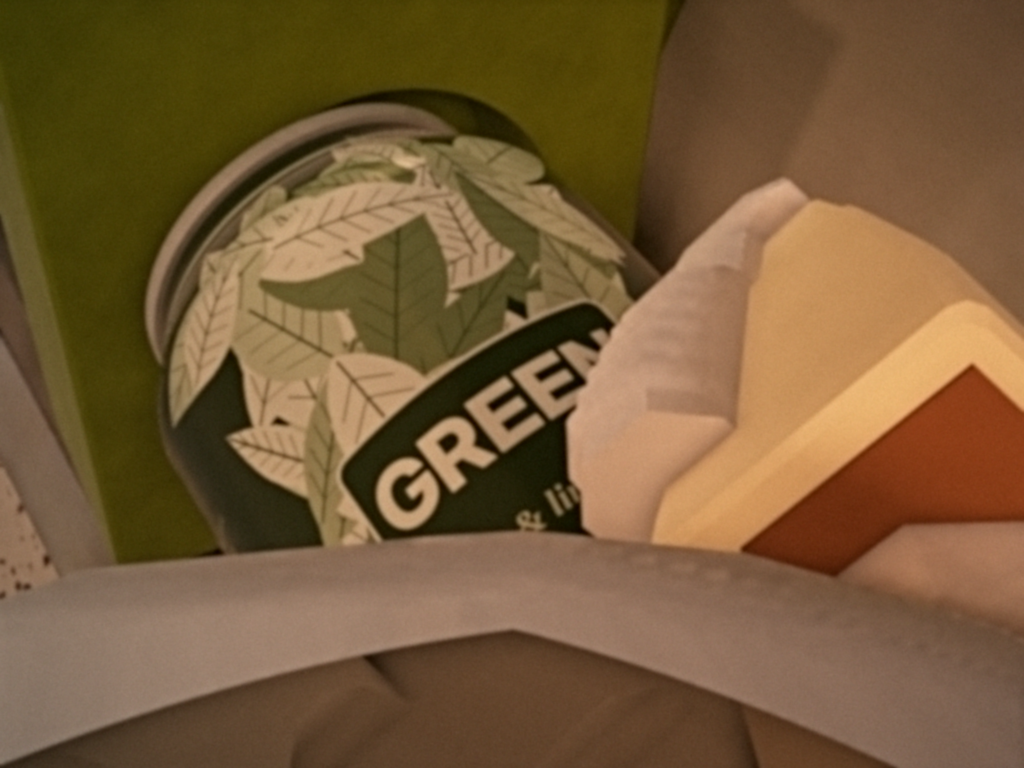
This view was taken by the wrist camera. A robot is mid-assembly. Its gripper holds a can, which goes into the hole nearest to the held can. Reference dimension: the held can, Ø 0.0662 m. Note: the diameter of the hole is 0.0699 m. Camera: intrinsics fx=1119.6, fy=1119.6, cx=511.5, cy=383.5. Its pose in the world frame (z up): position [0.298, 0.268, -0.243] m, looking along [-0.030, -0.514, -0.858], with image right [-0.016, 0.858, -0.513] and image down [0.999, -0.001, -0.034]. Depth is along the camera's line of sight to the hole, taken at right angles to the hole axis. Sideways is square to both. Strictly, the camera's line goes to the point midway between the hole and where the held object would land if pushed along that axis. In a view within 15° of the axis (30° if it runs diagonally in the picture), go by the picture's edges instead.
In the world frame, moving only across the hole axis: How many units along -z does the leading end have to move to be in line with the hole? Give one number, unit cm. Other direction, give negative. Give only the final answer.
+2.0
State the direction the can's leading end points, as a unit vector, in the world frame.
[-0.68, -0.73, -0.09]
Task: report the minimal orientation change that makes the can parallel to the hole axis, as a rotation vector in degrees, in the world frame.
[8, -8, 5]
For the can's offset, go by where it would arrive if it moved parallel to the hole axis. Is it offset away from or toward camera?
Toward
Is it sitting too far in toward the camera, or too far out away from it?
Too far in toward the camera
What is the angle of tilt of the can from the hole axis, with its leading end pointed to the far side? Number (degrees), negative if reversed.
-12
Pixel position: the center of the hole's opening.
[381, 287]
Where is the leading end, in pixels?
[322, 261]
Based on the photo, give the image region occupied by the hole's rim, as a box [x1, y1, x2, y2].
[173, 88, 558, 452]
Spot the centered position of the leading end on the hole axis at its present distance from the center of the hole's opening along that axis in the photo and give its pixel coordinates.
[409, 321]
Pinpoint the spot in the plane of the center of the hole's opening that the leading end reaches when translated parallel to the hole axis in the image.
[295, 227]
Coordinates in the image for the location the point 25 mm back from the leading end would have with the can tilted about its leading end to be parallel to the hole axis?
[397, 356]
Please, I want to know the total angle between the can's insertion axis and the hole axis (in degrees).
12
